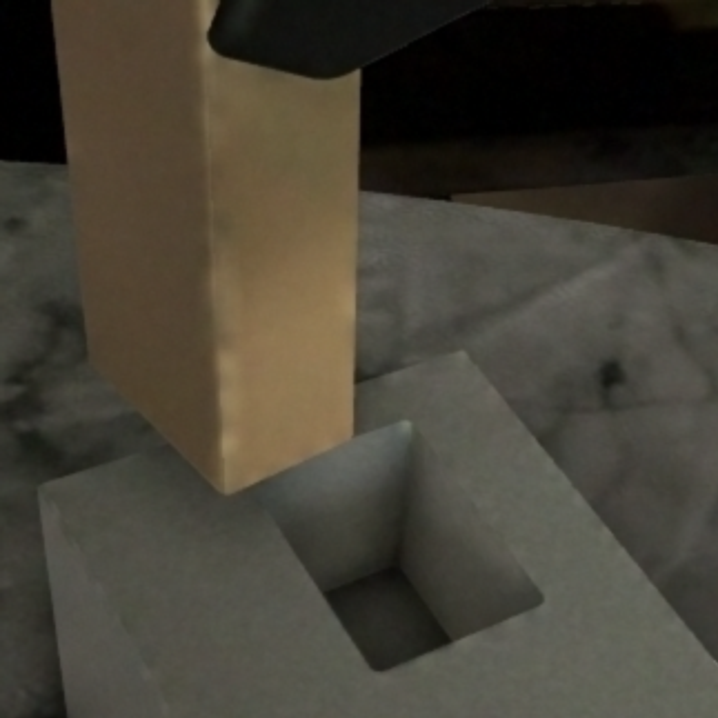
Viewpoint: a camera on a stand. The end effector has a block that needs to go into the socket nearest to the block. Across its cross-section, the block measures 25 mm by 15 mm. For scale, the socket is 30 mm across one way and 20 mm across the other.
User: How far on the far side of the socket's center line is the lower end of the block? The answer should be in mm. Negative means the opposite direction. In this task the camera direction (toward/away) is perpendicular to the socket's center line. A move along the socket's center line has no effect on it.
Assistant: +6.2
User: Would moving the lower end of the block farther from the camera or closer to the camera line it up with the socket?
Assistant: closer
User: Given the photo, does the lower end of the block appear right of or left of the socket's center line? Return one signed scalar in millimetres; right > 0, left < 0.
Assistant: -17.7
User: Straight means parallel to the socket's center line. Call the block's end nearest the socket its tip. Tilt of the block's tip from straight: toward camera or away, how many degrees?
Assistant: Toward, 4°
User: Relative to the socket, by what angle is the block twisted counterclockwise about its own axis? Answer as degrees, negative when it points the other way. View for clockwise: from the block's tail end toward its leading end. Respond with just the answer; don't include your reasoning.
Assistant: +9
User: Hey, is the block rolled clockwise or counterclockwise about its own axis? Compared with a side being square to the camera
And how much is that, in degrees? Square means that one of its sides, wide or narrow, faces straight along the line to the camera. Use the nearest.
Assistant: counterclockwise, 31°
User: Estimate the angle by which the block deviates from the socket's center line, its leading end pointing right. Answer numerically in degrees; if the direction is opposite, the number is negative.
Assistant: +1
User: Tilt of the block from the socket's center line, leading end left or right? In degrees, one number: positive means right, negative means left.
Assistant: +1
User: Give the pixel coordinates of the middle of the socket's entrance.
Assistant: (393, 537)
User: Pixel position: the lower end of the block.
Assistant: (220, 401)
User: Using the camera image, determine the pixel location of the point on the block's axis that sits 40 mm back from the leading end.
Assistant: (204, 43)
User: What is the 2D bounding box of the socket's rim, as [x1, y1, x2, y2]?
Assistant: [243, 418, 548, 675]
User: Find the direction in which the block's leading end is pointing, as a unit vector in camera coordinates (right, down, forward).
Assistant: [-0.15, 0.77, 0.63]
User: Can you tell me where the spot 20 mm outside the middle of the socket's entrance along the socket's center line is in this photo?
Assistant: (404, 401)
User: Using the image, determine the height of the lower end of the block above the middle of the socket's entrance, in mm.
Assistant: 13.2 mm
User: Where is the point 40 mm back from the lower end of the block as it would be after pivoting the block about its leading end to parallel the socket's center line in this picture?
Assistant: (211, 61)
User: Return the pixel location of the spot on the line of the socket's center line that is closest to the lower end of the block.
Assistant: (400, 449)
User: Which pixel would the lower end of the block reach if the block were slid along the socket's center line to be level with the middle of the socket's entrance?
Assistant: (222, 491)
